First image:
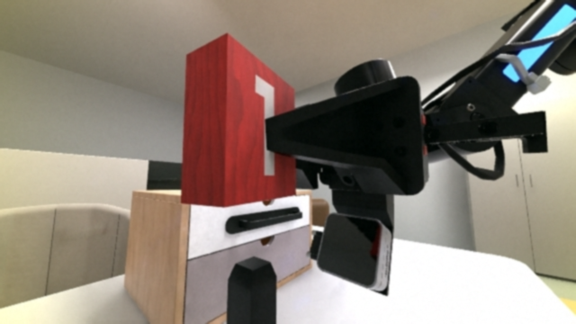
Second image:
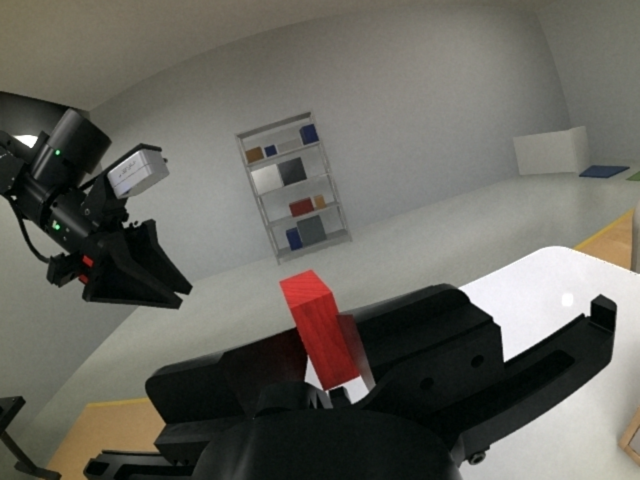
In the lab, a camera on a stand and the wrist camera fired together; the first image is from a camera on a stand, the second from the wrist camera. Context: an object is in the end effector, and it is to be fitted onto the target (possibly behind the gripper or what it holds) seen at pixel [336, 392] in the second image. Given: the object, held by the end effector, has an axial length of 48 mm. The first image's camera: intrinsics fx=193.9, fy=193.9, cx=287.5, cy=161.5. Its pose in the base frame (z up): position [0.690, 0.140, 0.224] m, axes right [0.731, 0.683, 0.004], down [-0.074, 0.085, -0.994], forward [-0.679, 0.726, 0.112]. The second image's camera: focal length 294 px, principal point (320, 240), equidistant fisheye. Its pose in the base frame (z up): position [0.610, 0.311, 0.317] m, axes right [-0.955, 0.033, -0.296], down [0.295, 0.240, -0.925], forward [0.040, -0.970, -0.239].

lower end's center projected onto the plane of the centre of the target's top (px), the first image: (246, 260)
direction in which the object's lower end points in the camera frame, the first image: [0.01, 1.00, -0.09]

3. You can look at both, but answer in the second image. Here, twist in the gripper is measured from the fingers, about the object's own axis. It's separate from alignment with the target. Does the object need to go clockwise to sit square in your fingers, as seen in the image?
Yes
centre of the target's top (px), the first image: (252, 262)
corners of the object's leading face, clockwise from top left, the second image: (307, 352), (336, 340), (360, 376), (324, 392)
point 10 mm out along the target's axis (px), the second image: (331, 380)
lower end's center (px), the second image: (331, 363)
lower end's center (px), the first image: (248, 198)
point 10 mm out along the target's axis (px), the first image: (253, 232)
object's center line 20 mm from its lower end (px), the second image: (319, 334)
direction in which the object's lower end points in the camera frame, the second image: [0.30, 0.93, 0.21]

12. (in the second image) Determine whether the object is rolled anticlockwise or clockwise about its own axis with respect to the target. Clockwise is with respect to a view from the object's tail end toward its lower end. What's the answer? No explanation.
anticlockwise

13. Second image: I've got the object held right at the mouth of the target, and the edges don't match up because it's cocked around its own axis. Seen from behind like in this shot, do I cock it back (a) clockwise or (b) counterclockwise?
a
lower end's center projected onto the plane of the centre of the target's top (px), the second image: (341, 390)

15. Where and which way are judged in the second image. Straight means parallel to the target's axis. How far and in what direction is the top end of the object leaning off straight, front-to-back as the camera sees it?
1.6° away from the camera
